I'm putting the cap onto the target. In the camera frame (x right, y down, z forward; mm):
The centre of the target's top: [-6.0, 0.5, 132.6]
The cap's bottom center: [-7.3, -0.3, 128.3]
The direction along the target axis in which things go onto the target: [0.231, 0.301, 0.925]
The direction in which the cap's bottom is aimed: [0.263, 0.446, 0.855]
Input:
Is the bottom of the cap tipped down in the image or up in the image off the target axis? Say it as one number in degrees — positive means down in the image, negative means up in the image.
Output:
9
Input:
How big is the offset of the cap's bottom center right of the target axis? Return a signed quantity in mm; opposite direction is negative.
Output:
-0.3
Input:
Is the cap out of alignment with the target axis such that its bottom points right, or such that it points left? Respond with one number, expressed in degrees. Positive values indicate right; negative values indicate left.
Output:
2
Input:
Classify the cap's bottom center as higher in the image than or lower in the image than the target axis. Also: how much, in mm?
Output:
Lower, 0.6 mm
